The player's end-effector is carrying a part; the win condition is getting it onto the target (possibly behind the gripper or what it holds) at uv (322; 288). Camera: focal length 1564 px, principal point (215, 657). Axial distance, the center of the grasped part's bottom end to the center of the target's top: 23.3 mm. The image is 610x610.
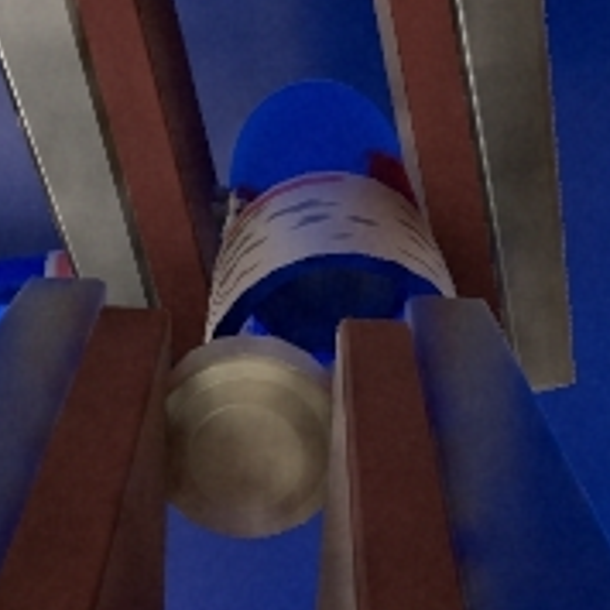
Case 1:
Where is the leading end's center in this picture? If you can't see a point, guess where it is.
(249, 424)

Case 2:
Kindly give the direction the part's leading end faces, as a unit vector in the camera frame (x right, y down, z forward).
[0.05, -0.53, 0.84]

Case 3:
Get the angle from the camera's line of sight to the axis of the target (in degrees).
16

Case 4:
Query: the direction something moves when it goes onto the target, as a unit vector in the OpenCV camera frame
[0.04, -0.49, 0.87]

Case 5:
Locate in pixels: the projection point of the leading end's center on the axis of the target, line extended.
(331, 433)

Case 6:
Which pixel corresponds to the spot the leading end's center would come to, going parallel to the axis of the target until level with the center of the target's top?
(258, 281)

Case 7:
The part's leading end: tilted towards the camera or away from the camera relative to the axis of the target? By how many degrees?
3° towards

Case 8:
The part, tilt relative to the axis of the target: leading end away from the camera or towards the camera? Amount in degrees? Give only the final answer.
3° towards

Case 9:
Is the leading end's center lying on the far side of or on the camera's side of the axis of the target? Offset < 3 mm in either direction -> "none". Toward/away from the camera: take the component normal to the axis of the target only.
none

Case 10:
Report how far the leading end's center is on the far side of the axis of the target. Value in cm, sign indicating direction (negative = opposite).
-0.05

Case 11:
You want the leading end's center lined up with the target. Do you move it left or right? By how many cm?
0.38 cm right

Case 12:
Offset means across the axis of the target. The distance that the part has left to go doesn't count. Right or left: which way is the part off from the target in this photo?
It's off to the left.
